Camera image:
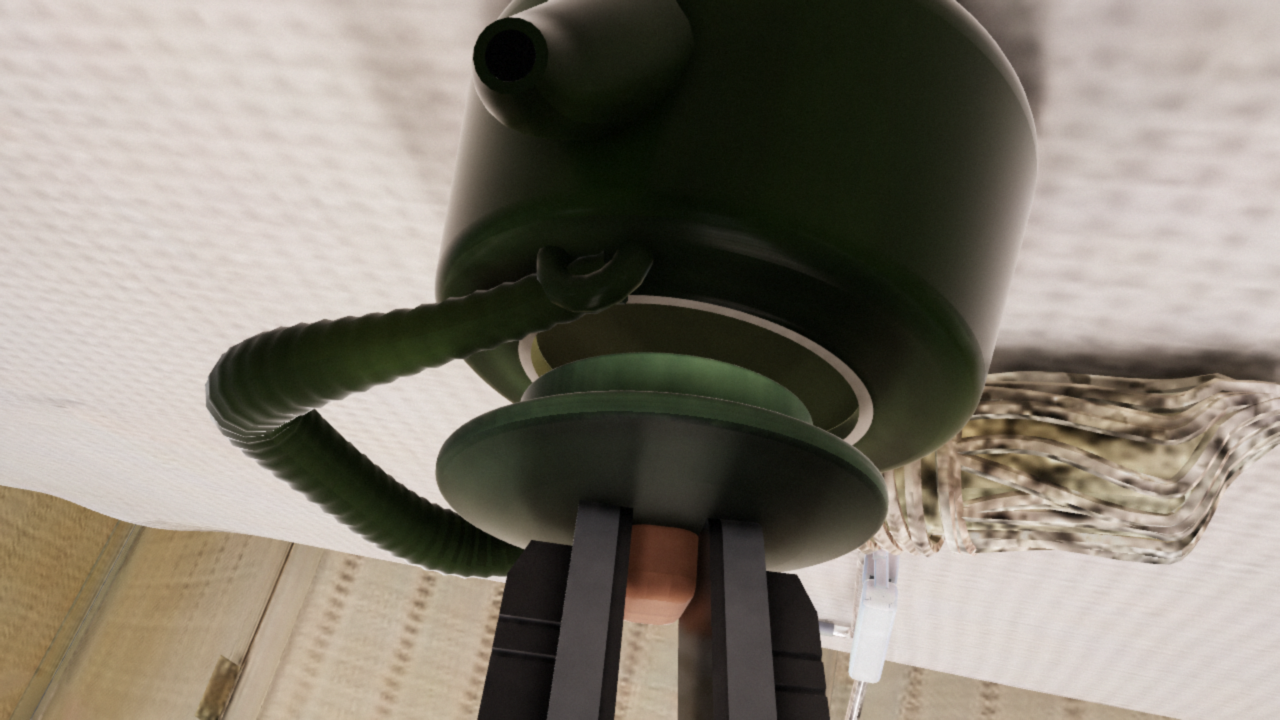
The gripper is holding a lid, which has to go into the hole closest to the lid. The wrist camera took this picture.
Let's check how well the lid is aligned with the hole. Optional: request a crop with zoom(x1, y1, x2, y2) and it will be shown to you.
zoom(370, 30, 1060, 720)
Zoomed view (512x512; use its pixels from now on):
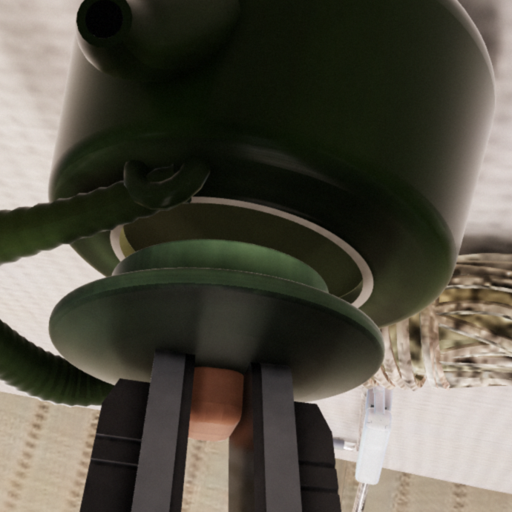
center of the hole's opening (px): (237, 270)
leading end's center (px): (218, 292)
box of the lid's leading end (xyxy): [111, 238, 328, 334]
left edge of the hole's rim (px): (118, 243)
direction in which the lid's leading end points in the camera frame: [0.08, -0.87, 0.49]
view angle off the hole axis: 65 deg
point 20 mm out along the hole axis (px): (218, 358)
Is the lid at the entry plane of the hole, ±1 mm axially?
no
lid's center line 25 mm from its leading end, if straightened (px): (190, 419)
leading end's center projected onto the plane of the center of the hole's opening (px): (229, 247)
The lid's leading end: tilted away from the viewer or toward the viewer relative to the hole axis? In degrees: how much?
away, 3 deg
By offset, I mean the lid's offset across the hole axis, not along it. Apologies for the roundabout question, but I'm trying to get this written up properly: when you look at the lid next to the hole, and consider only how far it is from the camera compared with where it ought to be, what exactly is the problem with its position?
It's too close to the camera
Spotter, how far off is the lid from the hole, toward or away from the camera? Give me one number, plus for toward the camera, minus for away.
+9.8 mm
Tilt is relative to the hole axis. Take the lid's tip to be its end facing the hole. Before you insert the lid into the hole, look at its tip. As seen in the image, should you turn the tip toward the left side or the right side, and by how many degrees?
The right side, 8 degrees
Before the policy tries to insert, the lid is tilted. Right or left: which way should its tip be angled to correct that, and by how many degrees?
Right, 8 degrees
